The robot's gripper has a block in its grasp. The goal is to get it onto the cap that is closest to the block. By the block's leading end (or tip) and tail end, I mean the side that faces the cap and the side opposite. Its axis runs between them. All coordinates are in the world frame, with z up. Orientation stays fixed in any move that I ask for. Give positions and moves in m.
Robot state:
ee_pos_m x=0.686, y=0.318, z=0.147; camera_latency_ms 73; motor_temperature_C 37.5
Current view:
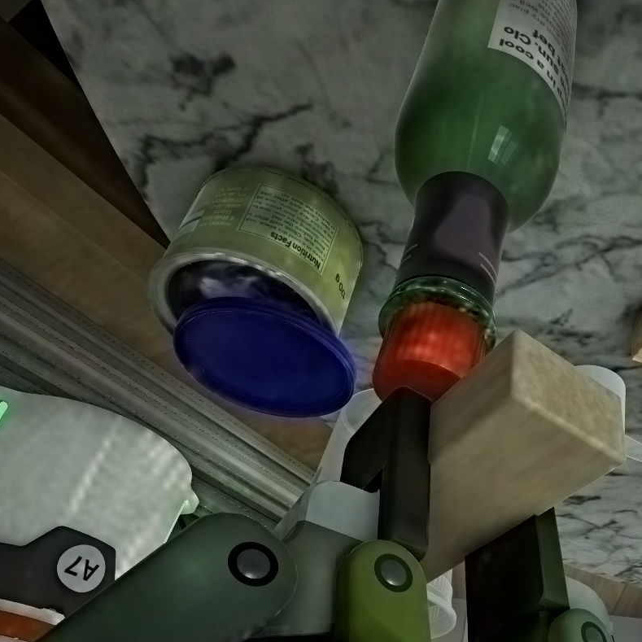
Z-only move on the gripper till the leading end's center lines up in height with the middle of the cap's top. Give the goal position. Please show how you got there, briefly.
Now at x=0.686, y=0.318, z=0.147
Move by x=0.000, y=0.000, z=-0.016
x: 0.686 + 0.000 = 0.686
y: 0.318 + 0.000 = 0.318
z: 0.147 - 0.016 = 0.131
=> x=0.686, y=0.318, z=0.131
